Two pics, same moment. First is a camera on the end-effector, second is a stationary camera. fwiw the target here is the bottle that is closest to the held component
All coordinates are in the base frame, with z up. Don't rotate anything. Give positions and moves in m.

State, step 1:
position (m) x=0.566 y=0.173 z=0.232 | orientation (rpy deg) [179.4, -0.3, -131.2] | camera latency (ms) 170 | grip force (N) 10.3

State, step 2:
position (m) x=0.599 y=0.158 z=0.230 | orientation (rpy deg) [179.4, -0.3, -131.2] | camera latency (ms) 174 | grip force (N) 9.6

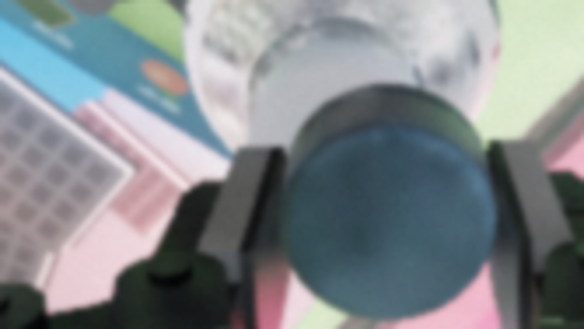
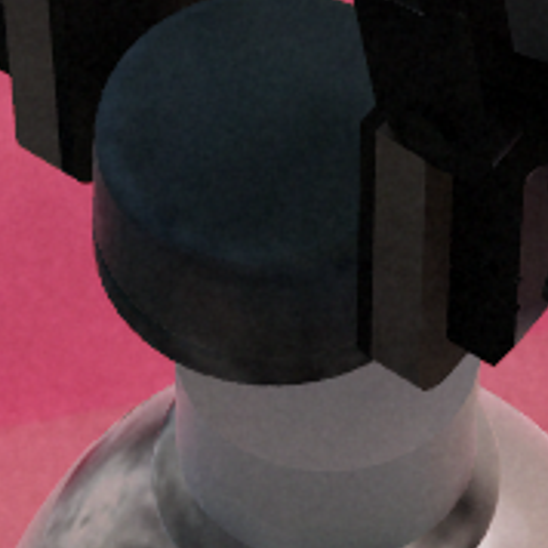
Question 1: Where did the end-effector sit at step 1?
x=0.566 y=0.173 z=0.232

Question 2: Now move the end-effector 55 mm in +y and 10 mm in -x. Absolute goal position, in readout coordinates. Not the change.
x=0.589 y=0.213 z=0.230
